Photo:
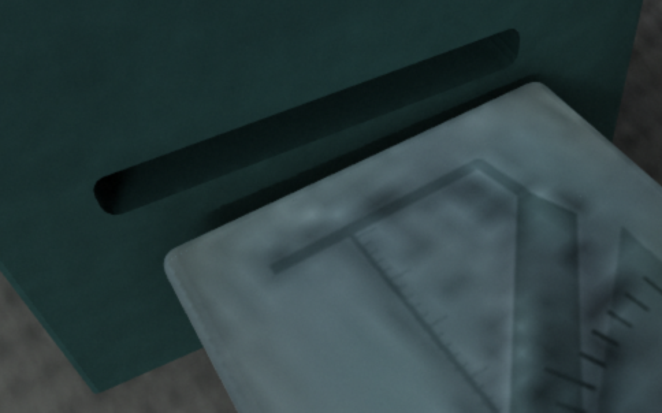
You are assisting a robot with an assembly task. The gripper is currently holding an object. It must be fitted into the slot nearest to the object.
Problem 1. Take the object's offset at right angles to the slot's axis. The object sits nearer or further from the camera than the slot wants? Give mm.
Further, 8 mm.
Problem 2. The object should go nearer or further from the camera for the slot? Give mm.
Nearer, 8 mm.
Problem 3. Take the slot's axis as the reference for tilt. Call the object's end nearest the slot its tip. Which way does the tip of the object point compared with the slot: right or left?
Left
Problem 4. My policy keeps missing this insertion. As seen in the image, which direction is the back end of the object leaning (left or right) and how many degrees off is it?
Right, 6 degrees
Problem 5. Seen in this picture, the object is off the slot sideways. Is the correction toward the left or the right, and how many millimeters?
Toward the left, 2 mm
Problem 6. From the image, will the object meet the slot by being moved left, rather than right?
Yes
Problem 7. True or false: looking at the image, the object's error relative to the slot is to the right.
True
